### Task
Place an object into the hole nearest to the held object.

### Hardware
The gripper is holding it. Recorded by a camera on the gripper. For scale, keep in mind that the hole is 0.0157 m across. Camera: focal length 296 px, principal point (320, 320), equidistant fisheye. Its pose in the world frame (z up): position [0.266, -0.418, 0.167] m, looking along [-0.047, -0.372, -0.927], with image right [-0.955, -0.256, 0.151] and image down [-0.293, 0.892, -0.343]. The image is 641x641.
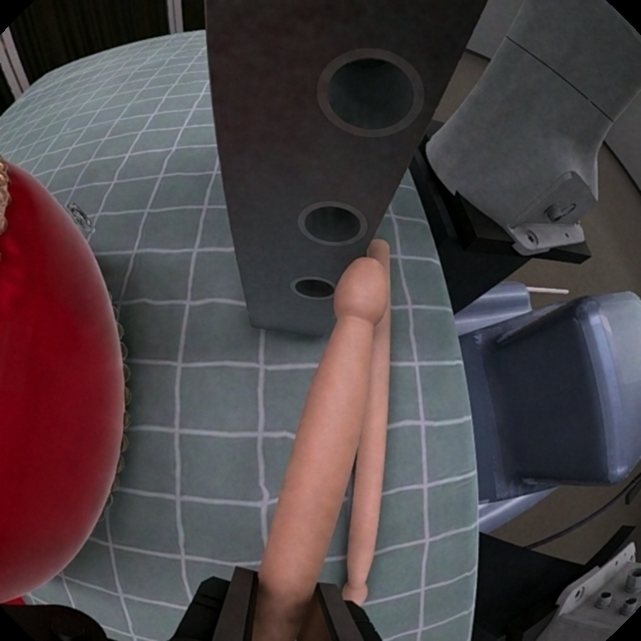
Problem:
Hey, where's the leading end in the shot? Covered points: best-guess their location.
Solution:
(369, 260)
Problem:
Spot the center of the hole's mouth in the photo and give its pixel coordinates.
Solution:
(332, 225)
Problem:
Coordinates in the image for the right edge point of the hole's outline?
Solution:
(360, 227)
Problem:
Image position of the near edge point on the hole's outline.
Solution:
(331, 206)
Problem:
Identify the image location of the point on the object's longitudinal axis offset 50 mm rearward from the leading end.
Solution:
(325, 445)
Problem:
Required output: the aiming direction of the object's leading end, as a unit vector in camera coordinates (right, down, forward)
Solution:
[0.25, -0.93, 0.28]
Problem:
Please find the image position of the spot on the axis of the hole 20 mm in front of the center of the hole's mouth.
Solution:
(326, 288)
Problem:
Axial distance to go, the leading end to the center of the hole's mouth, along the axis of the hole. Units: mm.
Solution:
7.9 mm
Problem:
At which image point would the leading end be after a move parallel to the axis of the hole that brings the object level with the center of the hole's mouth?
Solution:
(369, 238)
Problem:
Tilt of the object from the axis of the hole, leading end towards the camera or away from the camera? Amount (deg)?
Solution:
Towards, 4 deg
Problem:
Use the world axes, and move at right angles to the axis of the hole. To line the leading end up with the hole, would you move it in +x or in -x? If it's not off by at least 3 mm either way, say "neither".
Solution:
+x
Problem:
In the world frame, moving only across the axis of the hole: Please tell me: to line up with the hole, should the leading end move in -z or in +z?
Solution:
+z
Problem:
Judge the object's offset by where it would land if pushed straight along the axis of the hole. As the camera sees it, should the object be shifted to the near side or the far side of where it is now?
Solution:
the near side
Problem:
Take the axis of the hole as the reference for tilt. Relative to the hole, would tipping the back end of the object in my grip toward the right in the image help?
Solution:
Yes
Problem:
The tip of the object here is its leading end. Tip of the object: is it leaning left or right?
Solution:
Right.
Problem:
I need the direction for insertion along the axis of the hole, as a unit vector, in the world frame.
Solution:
[0.16, -0.99, 0.00]
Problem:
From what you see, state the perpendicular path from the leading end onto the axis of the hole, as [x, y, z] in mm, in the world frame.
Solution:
[11.5, 1.9, 2.7]
